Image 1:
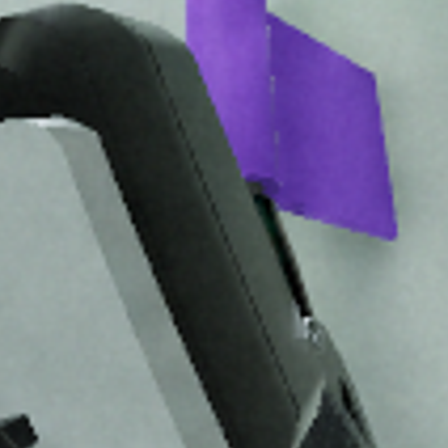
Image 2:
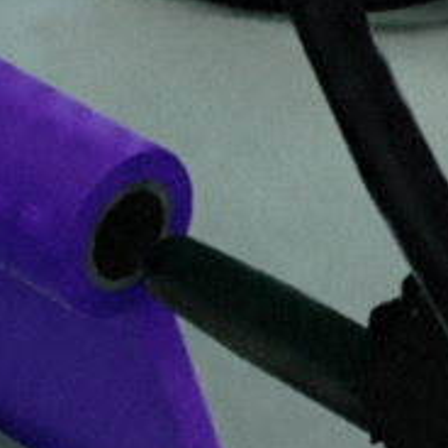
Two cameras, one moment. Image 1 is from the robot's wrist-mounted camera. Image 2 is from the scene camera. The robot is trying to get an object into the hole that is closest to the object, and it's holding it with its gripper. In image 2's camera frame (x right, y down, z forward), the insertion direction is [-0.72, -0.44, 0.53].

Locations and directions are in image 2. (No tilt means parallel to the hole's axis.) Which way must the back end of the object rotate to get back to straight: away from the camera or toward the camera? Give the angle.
Toward the camera, 14°
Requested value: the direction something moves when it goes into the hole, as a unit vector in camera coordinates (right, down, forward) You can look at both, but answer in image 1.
[-0.06, -0.88, 0.48]
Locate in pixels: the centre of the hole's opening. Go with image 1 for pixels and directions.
(234, 191)
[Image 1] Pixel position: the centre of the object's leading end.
(254, 196)
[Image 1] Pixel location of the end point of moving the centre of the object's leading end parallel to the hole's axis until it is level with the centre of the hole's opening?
(253, 193)
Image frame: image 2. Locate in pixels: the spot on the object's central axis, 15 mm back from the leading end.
(258, 316)
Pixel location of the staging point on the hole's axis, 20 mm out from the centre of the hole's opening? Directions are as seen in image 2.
(254, 307)
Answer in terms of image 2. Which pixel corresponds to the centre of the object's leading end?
(152, 256)
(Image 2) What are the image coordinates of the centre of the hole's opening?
(128, 235)
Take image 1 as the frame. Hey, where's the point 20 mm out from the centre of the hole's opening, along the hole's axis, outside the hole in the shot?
(239, 276)
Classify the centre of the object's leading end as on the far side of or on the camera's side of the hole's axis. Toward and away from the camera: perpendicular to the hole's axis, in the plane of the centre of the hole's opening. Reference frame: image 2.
far side
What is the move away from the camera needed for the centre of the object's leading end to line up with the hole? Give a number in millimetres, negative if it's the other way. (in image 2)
-4.9
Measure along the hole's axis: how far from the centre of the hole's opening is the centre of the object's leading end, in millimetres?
0.7 mm
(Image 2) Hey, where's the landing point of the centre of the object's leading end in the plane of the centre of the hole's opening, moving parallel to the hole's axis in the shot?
(147, 253)
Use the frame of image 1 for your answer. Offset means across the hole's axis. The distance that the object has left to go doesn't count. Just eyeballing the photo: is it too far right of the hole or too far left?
It's too far right.
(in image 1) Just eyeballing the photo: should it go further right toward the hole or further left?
It should go further left.
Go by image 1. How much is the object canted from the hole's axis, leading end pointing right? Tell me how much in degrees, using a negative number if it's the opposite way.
-13
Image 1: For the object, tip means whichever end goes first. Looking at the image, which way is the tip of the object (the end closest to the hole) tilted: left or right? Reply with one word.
left
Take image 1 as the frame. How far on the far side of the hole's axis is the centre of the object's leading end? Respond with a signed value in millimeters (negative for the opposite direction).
2.4
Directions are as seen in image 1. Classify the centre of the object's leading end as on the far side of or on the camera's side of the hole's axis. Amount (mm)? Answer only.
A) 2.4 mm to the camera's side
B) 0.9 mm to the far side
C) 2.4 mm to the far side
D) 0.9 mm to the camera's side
C
